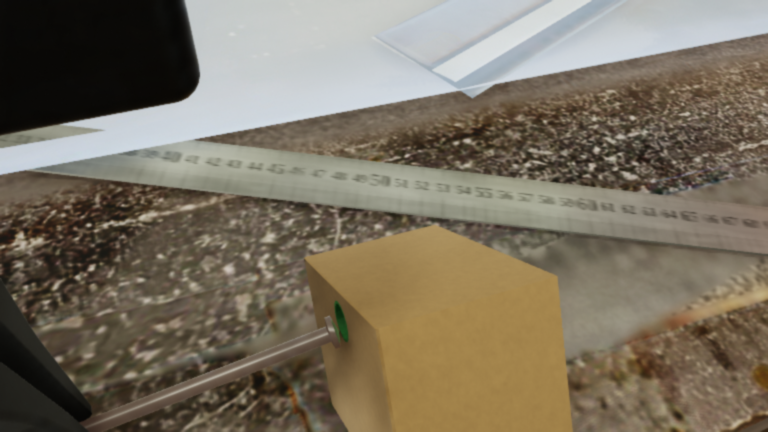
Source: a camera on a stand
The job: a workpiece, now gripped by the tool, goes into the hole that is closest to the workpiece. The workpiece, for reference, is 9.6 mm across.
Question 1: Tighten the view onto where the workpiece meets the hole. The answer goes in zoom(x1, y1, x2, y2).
zoom(210, 250, 390, 430)
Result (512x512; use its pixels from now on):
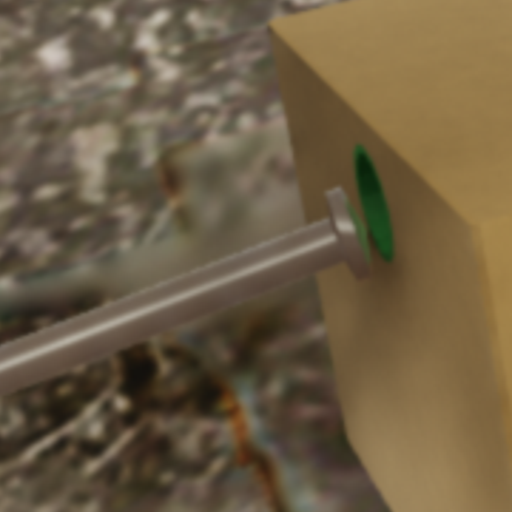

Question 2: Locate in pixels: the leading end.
x=365, y=228

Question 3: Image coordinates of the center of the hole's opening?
x=373, y=203

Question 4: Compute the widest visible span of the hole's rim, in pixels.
105 px

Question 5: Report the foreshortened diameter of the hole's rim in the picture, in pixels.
21 px

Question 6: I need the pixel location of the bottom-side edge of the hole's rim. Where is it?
x=387, y=255

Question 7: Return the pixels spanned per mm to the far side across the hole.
2.0

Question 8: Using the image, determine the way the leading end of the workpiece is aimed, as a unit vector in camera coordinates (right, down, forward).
[0.93, -0.35, 0.12]

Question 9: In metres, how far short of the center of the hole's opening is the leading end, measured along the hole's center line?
0.0012 m

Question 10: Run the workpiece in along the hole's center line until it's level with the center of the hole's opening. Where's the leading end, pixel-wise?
x=377, y=225

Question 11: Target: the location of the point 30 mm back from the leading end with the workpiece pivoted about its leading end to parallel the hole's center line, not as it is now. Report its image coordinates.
x=65, y=315

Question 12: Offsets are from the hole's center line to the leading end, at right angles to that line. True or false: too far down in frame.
True

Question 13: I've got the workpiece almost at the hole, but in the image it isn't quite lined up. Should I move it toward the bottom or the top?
top

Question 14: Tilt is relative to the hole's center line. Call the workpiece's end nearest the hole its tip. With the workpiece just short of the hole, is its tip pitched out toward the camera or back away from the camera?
Out toward the camera

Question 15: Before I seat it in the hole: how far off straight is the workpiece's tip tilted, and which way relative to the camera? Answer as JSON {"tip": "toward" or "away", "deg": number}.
{"tip": "toward", "deg": 12}

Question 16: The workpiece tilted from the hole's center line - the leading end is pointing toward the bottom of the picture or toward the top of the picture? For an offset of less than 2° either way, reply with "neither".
up

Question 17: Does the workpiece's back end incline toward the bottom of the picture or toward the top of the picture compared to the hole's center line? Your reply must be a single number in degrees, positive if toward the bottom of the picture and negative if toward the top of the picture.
5
